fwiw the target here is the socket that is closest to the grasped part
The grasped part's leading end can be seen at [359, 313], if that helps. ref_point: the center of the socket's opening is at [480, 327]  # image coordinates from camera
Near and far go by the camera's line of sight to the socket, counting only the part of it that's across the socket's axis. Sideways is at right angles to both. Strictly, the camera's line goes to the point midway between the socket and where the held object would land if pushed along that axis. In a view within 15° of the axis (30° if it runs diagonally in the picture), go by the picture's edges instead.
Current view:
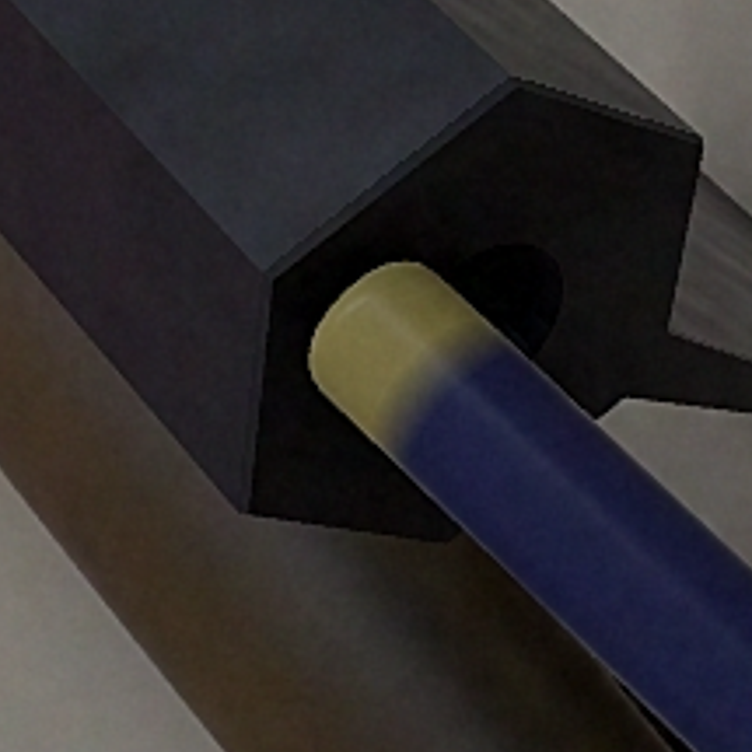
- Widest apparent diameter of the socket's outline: 203 px
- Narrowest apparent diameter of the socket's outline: 122 px
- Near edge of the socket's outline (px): [437, 281]
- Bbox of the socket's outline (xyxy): [395, 243, 562, 409]
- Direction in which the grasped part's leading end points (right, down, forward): [-0.70, -0.62, 0.37]
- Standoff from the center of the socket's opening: 0.17 cm
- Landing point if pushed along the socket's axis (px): [341, 294]
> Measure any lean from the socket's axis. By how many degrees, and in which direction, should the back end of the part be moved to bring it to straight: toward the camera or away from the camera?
14°, toward the camera
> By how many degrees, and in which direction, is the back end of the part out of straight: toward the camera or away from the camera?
14°, away from the camera
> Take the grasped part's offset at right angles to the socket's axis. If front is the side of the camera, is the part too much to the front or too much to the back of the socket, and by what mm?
Too much to the front, 9.7 mm.
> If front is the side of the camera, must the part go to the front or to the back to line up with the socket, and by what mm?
To the back, 9.7 mm.
